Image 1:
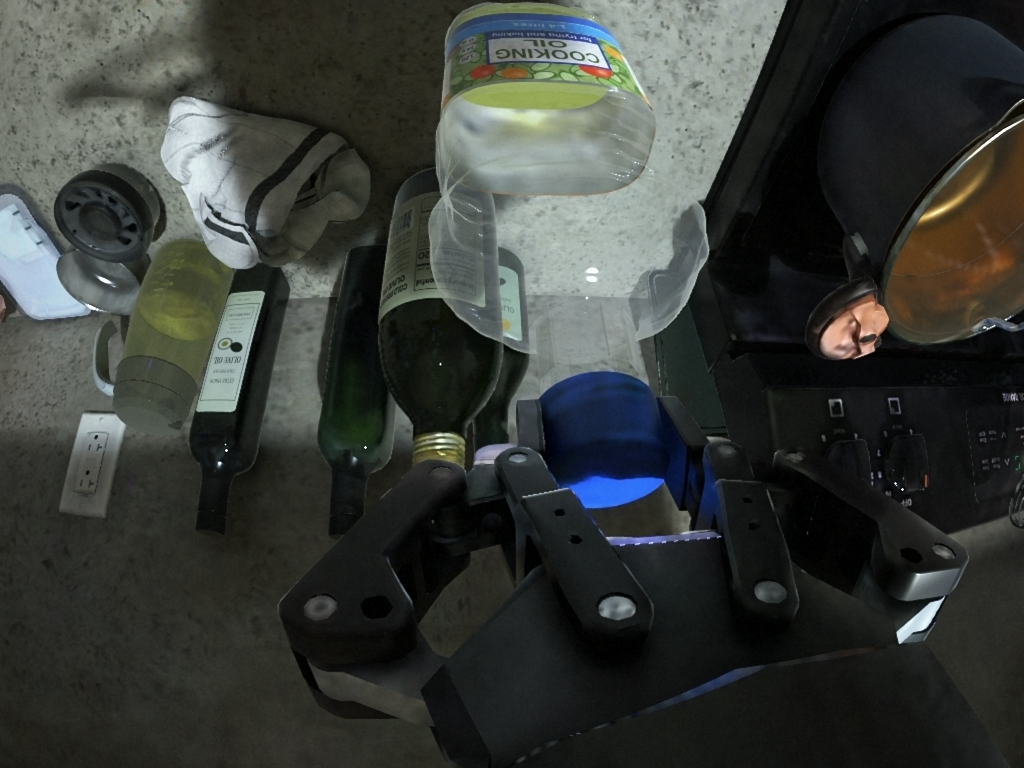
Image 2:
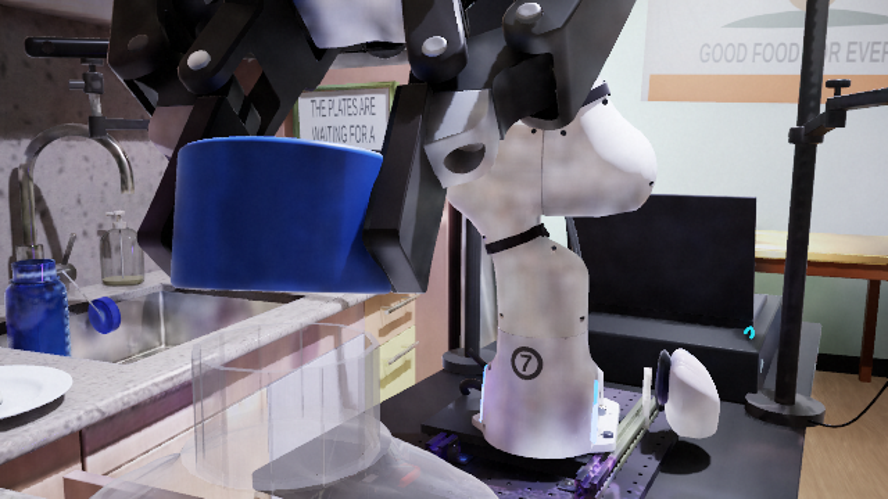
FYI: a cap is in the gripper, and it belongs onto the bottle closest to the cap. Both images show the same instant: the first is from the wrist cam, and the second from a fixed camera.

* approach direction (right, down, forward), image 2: [-0.01, 0.99, 0.14]
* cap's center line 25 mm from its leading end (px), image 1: [603, 475]
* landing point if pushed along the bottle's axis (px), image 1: [590, 383]
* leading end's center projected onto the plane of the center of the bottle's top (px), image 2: [285, 344]
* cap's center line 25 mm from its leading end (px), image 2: [290, 164]
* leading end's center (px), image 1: [594, 411]
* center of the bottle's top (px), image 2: [287, 344]
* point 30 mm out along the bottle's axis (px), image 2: [283, 192]
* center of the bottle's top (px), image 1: [591, 383]
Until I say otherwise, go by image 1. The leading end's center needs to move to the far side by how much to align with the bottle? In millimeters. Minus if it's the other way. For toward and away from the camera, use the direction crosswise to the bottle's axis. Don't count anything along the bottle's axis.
0
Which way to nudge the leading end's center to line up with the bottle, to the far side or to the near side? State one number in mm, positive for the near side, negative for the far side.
0
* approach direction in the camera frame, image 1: [-0.05, -0.87, 0.49]
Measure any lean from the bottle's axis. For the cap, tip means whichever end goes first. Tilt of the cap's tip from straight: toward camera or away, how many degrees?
Away, 11.5°
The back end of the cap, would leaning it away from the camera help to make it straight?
Yes
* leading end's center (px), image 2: [284, 291]
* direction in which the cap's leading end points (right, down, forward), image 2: [-0.03, 1.00, -0.06]
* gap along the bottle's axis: 11 mm
